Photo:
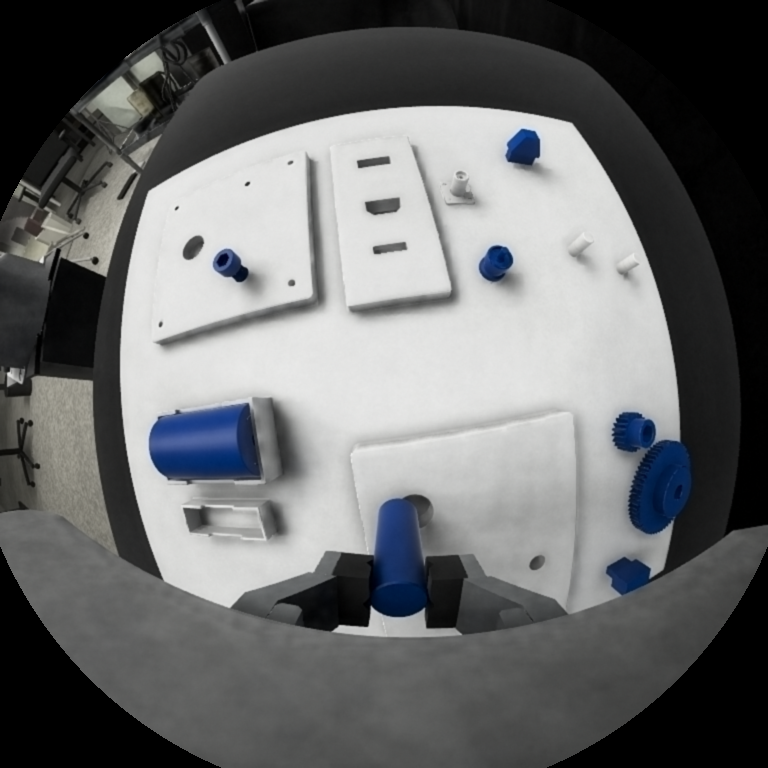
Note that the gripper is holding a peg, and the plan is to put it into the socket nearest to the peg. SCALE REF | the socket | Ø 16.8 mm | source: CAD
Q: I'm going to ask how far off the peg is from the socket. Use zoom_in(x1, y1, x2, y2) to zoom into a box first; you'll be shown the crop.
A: zoom_in(300, 460, 490, 650)
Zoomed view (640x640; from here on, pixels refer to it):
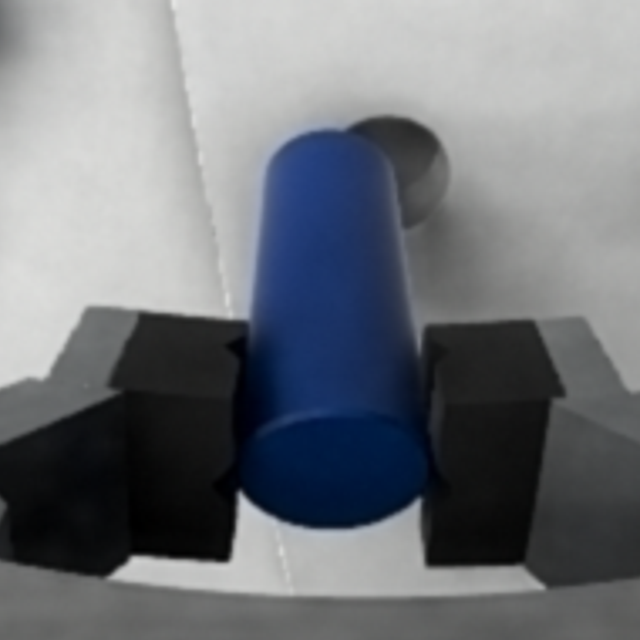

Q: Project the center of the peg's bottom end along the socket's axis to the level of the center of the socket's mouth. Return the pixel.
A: (329, 166)

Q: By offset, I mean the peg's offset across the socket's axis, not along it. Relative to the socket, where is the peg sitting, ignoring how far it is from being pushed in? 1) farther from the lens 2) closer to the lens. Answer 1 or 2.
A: 2

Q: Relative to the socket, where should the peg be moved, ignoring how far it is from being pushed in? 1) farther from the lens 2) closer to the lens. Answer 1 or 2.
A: 1

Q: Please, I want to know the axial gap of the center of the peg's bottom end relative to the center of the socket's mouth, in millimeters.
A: 5.8

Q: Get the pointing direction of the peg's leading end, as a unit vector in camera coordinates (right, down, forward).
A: [0.03, -0.09, 1.00]

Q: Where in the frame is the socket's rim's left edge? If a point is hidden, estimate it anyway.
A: (320, 181)

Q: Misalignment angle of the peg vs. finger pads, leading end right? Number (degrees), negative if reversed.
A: -1.1

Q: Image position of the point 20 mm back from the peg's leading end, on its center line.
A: (330, 277)

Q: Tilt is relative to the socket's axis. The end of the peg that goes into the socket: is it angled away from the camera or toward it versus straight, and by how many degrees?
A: Toward the camera, 8.5°

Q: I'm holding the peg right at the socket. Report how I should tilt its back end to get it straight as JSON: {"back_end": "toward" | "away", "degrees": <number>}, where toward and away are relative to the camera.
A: {"back_end": "toward", "degrees": 8.5}

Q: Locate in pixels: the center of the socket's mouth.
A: (385, 176)

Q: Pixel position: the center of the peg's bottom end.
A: (329, 183)
